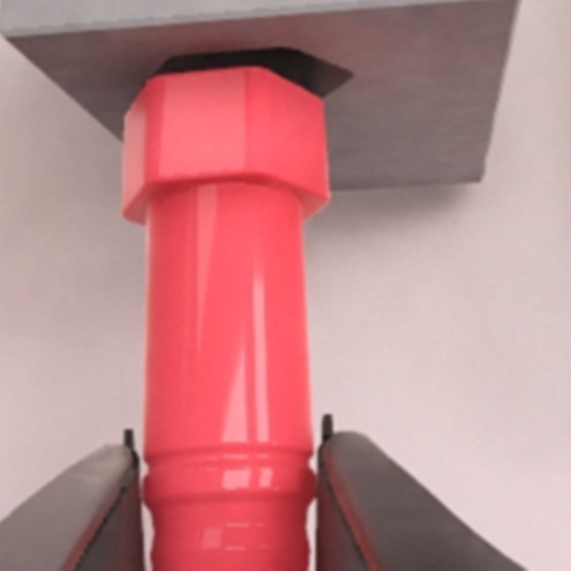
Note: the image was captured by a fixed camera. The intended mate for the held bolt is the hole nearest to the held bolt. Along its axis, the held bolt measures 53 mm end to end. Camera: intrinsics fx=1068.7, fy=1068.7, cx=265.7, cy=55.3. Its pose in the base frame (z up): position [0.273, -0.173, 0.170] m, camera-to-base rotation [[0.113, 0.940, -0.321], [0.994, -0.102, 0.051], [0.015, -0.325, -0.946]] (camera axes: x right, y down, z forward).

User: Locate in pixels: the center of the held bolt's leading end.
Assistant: (222, 109)

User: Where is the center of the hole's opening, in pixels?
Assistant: (247, 82)

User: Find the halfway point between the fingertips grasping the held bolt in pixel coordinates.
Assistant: (228, 499)

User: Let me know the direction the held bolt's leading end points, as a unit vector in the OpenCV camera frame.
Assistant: [-0.03, -0.89, 0.46]

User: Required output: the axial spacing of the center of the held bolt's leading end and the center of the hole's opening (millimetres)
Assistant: 3.4

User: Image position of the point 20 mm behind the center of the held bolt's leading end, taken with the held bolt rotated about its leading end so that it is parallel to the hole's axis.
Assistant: (226, 307)

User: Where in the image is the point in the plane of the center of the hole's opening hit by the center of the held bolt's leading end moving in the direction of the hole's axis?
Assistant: (222, 78)

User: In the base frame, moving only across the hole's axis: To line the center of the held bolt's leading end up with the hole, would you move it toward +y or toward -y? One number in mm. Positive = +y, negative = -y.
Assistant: 2.6

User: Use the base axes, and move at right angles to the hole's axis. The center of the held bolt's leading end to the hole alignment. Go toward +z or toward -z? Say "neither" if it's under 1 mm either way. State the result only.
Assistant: -z

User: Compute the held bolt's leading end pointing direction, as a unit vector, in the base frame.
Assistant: [-0.99, 0.08, -0.15]

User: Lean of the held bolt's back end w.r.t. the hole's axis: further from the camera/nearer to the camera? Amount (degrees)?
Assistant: 9 degrees nearer

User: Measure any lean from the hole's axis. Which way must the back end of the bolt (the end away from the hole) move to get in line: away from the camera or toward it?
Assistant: Away from the camera

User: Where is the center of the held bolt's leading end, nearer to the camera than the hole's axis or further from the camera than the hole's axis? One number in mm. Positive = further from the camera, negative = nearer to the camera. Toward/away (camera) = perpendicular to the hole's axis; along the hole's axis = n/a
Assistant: -1.6

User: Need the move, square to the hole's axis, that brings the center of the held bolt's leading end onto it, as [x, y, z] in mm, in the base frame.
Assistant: [0.2, 2.6, -1.6]
